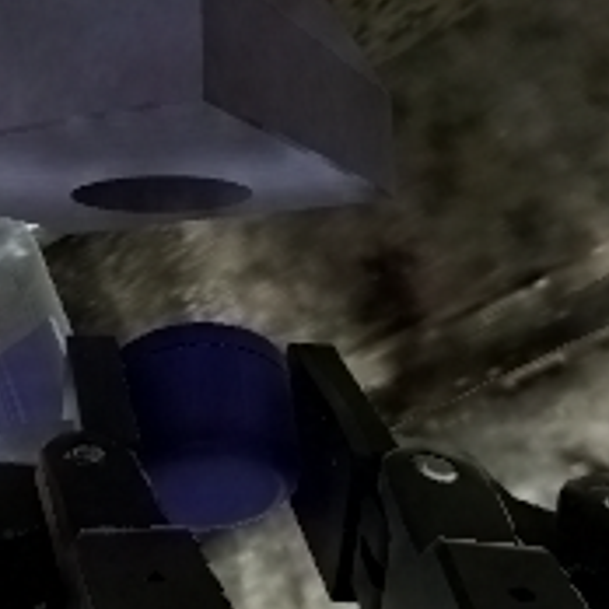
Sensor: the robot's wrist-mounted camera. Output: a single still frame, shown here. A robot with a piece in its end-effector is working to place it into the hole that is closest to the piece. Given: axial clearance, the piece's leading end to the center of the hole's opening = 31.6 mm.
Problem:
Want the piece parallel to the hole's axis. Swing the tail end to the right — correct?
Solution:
no
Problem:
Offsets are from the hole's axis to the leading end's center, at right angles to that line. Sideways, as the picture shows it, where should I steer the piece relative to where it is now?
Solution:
Further left
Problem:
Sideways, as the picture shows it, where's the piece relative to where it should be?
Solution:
Too far right
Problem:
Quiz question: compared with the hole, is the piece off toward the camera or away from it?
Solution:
Toward it
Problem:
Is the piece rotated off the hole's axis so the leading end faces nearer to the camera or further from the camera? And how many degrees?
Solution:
further, 32°
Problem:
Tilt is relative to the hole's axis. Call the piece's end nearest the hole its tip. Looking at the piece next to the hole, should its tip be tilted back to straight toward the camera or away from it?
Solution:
Its tip should be tilted back toward the camera.
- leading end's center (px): (195, 375)
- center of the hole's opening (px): (161, 195)
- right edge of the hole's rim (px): (253, 194)
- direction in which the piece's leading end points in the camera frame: [0.01, -0.72, 0.69]
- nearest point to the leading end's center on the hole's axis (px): (163, 377)
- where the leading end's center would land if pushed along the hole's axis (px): (192, 184)
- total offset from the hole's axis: 11 mm
